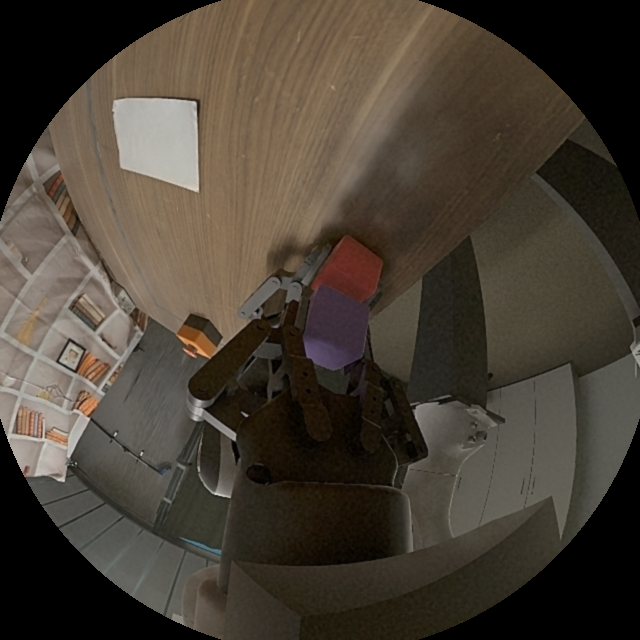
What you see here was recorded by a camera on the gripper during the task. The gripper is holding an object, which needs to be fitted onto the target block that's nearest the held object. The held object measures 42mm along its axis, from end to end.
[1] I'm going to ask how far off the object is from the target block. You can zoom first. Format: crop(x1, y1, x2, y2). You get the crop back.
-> crop(280, 250, 420, 390)
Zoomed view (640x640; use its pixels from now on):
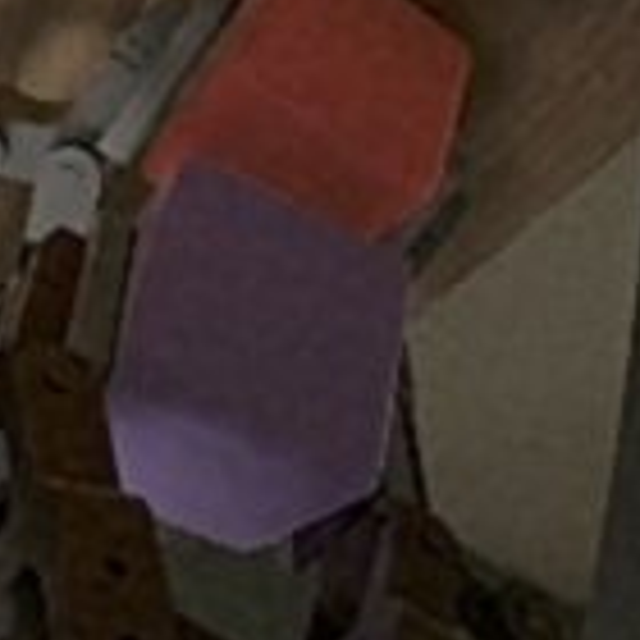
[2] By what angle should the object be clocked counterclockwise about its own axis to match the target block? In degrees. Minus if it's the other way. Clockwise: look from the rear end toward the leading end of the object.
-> -3
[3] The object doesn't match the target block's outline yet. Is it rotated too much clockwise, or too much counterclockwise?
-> It's rotated too much counterclockwise.
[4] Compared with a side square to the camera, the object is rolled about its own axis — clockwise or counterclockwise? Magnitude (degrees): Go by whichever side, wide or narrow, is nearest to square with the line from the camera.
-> Clockwise, 19 deg
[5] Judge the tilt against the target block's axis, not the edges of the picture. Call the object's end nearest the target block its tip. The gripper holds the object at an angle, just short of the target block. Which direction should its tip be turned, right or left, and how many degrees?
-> Right, 6 degrees
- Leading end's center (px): (249, 260)
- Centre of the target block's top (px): (278, 187)
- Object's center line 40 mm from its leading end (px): (194, 473)
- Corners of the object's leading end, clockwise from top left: (191, 142), (417, 257), (293, 353), (98, 263)
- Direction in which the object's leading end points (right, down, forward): [0.24, -0.82, 0.51]
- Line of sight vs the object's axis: 55 deg
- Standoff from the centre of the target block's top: 17 mm
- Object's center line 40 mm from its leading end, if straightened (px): (166, 463)
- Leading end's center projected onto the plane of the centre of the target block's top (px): (278, 187)
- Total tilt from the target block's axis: 6 deg
